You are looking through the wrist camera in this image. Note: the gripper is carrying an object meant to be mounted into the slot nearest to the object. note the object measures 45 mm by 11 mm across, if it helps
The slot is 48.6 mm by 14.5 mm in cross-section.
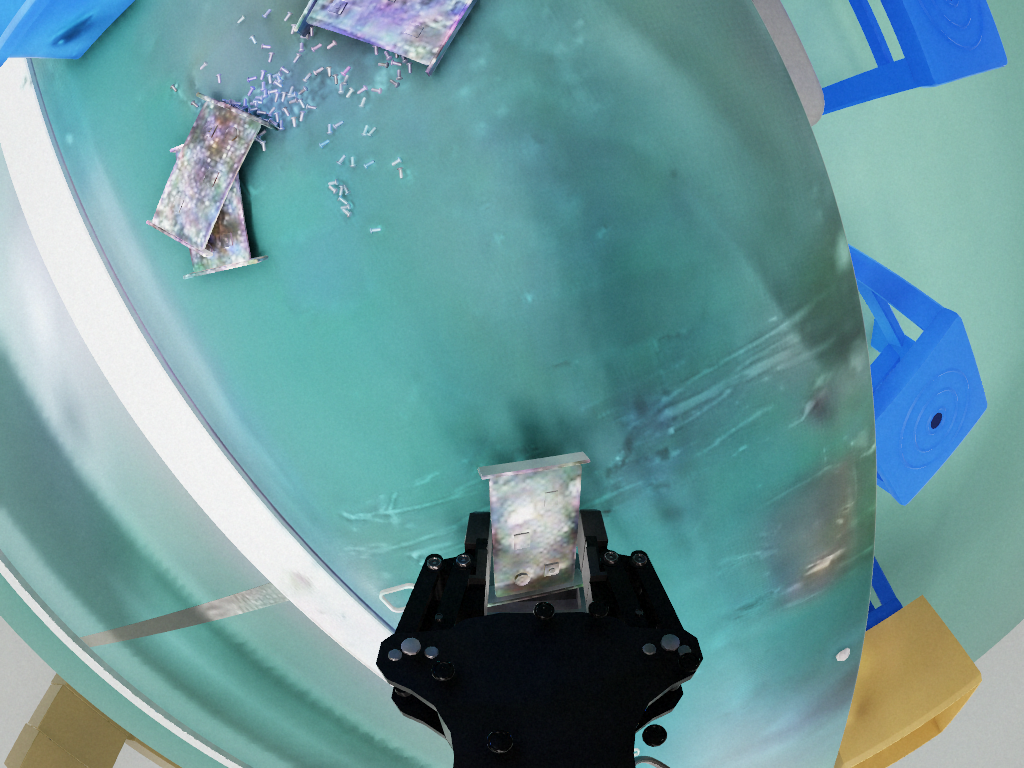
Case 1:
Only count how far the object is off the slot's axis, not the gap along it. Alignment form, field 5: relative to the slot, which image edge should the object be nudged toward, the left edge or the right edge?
Left edge

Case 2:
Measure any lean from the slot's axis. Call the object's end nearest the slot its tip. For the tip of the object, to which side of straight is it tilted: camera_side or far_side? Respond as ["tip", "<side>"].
["tip", "camera_side"]

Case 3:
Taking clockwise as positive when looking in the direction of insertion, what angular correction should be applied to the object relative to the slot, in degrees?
15°

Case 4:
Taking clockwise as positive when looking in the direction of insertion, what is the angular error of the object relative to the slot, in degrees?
-15°

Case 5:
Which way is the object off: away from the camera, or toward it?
toward

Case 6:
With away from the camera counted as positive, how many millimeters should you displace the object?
2.2 mm

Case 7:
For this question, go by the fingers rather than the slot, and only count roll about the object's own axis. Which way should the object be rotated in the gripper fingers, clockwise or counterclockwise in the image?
Clockwise

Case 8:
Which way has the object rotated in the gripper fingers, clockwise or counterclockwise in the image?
Counterclockwise

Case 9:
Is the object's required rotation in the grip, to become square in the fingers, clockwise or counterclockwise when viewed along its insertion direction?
Clockwise
